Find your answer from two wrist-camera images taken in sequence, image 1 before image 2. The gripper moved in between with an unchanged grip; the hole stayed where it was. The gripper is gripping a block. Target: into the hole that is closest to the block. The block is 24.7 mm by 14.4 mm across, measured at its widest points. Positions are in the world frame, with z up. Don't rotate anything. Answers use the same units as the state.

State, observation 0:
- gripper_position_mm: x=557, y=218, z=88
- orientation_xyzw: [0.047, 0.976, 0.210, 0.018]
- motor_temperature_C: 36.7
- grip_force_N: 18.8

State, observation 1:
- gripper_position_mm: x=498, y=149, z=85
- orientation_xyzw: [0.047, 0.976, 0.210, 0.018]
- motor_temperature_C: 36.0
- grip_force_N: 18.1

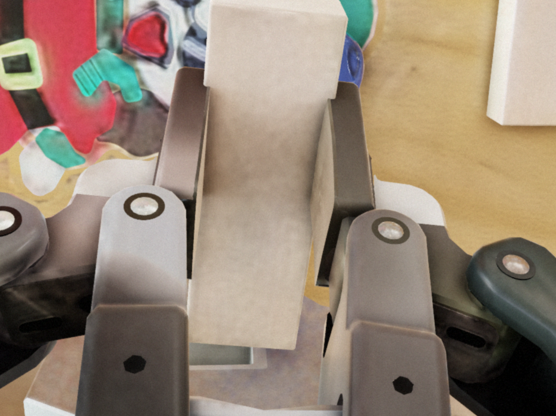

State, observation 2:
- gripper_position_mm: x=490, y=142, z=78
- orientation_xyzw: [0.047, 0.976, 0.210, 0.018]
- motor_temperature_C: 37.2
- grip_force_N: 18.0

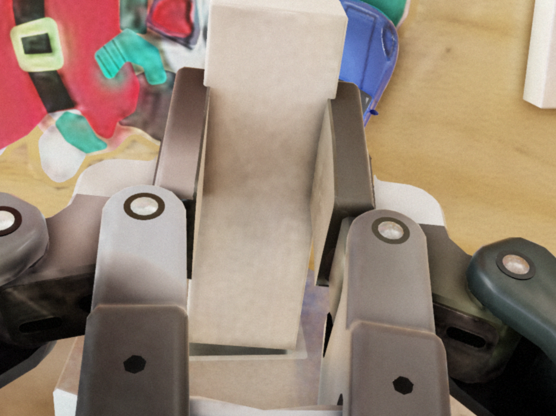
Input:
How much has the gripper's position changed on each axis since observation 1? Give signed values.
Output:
x=-8, y=-7, z=-7
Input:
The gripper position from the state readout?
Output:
x=490, y=142, z=78
